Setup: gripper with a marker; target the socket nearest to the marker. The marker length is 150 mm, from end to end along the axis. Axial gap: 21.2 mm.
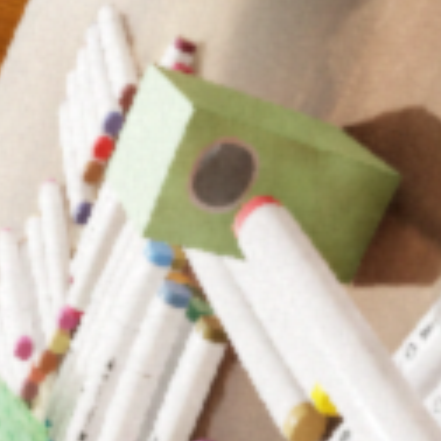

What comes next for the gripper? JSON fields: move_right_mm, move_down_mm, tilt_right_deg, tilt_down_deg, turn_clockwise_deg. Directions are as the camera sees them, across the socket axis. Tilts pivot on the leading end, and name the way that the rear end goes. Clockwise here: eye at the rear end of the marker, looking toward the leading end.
{"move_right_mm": -1.6, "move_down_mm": -4.7, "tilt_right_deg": 1, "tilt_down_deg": -11, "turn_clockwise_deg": 0}
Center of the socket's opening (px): x=223, y=175
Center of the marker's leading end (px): x=256, y=217
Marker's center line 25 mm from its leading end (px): x=292, y=272
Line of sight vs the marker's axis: 41°
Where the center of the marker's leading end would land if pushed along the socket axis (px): x=231, y=188
